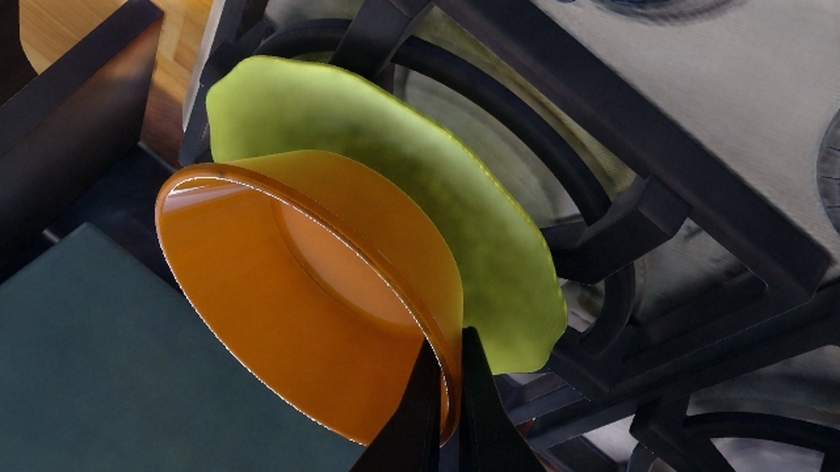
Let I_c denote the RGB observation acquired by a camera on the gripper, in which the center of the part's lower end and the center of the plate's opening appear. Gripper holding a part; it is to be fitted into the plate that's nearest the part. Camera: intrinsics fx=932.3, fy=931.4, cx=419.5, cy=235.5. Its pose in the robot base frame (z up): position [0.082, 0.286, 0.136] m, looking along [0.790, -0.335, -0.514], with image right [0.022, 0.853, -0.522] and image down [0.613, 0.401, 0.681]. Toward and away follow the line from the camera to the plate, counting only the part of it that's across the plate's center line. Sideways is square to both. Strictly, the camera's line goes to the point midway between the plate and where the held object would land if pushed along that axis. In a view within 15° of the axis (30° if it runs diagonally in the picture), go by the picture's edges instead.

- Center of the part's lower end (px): x=367, y=243
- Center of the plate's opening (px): x=370, y=234
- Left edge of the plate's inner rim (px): x=235, y=126
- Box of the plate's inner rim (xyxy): [233, 97, 521, 348]
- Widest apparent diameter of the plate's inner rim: 341 px
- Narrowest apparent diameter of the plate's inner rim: 168 px
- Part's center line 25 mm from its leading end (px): x=300, y=317
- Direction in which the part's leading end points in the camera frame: [0.54, -0.63, 0.56]
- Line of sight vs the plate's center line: 61°
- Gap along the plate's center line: 4.7 mm
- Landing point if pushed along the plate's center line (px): x=378, y=229
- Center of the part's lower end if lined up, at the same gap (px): x=359, y=248
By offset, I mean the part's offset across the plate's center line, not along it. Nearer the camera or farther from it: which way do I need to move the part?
Farther from it.
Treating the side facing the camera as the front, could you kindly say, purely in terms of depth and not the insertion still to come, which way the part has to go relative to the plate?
Toward the back
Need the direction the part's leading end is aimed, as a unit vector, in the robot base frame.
[0.06, 0.02, -1.00]
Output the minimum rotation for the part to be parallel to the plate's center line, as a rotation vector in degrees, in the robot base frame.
[-1, 4, 0]
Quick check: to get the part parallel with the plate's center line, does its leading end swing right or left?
Left
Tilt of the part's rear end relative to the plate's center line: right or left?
Left
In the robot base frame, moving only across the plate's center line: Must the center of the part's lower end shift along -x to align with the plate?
No
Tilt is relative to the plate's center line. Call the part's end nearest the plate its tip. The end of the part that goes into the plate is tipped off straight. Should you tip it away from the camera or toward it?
toward
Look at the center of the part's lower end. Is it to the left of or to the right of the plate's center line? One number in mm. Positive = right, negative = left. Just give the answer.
+0.7
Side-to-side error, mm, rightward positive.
0.7 mm
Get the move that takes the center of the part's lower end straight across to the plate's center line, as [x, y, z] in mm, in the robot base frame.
[3.6, -2.6, 0.0]
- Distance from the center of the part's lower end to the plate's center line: 4.4 mm
